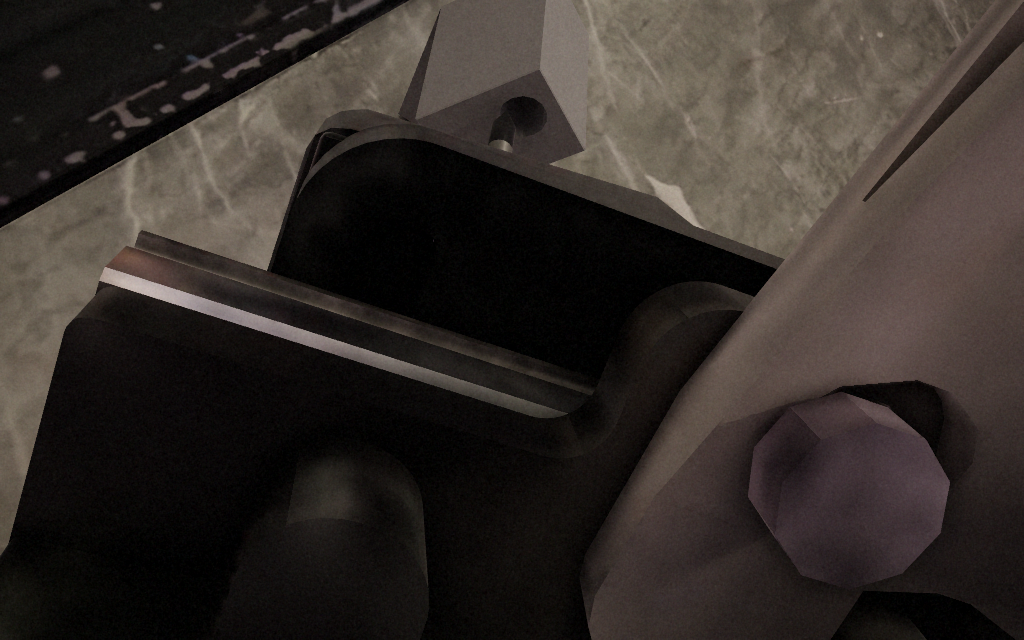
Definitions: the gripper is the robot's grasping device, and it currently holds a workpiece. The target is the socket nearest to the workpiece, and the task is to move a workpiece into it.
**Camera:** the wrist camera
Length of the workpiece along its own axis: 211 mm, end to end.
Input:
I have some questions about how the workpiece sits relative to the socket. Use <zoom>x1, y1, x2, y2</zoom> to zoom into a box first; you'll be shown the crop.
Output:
<zoom>440, 30, 570, 160</zoom>
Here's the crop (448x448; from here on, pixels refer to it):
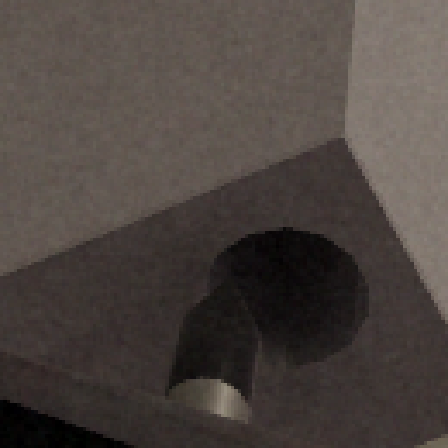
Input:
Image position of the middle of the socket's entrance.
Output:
(285,299)
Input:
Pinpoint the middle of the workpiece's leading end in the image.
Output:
(227,284)
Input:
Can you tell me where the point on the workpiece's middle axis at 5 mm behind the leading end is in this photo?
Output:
(220,328)
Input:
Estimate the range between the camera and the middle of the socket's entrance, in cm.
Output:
26.1 cm
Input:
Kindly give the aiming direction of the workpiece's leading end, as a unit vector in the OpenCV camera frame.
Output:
[0.10, -0.75, 0.65]
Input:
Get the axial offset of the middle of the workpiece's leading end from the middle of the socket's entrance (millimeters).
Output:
3.3
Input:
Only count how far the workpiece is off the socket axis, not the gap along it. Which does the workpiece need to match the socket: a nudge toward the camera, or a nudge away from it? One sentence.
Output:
It needs a nudge away from the camera.
